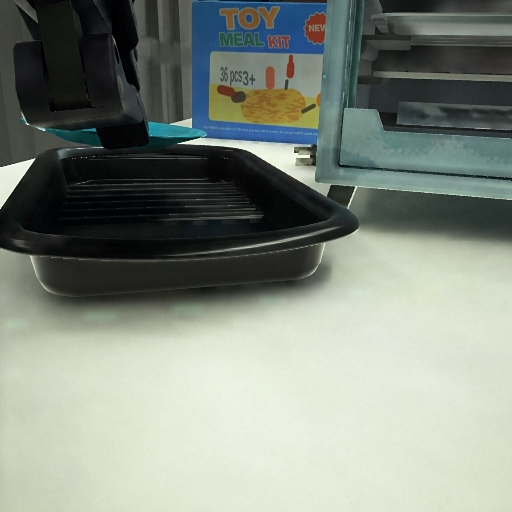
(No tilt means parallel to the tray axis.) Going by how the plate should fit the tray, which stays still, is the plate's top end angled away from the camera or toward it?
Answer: The top end is angled 1.7 degrees away from the camera.

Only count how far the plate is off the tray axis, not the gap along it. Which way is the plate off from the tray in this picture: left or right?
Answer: left

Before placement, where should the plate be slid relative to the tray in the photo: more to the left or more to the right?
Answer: It should be slid more to the right.

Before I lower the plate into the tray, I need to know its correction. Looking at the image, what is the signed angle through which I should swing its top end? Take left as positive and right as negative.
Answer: 4.4°
